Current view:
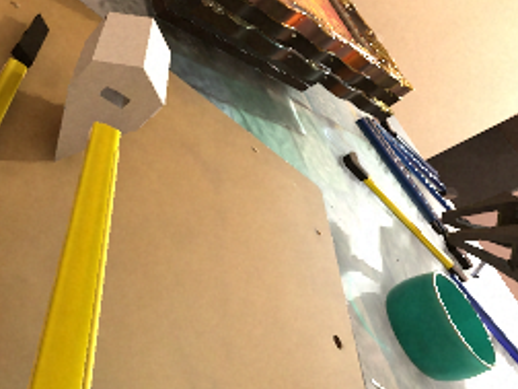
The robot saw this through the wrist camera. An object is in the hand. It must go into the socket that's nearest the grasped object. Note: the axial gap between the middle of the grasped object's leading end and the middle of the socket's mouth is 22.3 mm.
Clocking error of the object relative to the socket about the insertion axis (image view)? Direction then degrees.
CCW 13 deg

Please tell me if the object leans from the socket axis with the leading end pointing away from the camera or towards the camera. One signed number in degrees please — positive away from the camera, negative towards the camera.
8

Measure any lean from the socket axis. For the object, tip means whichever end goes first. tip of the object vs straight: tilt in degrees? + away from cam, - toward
+8°

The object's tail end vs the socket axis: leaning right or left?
Right

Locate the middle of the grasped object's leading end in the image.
(105, 130)

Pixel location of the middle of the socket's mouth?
(115, 97)

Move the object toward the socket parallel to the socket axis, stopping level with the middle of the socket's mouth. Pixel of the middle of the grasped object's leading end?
(113, 98)
